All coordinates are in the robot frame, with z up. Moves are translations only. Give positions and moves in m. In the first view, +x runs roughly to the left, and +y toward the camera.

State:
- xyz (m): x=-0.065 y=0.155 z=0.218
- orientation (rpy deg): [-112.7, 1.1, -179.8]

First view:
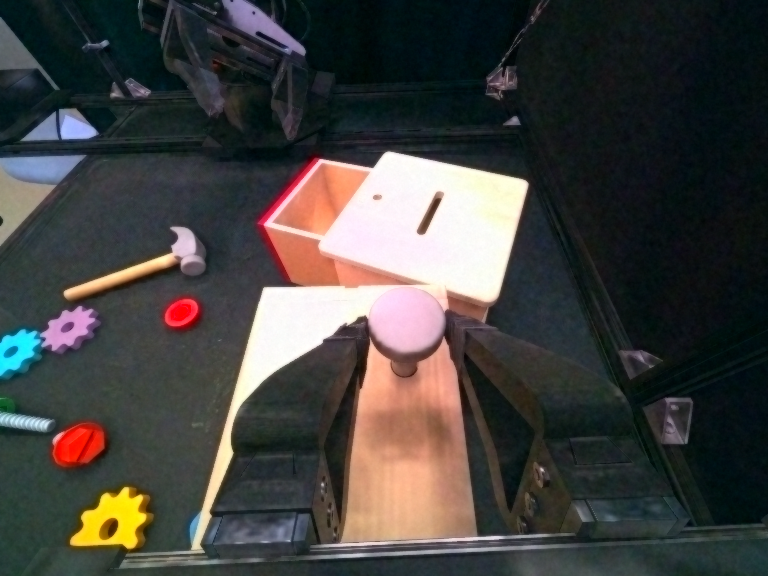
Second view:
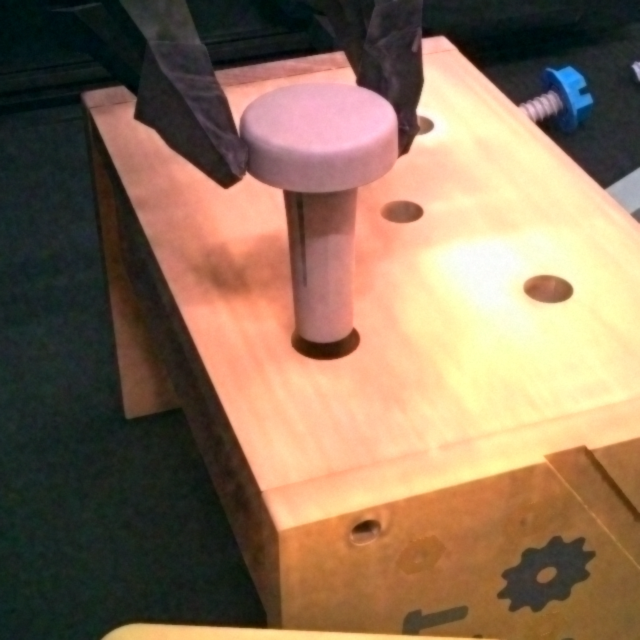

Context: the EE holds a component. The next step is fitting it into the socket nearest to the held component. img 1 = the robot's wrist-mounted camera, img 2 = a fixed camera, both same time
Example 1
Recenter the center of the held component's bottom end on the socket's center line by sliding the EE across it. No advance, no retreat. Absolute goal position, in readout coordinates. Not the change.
x=-0.065 y=0.153 z=0.218
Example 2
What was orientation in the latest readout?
[-112.7, 1.1, -179.8]
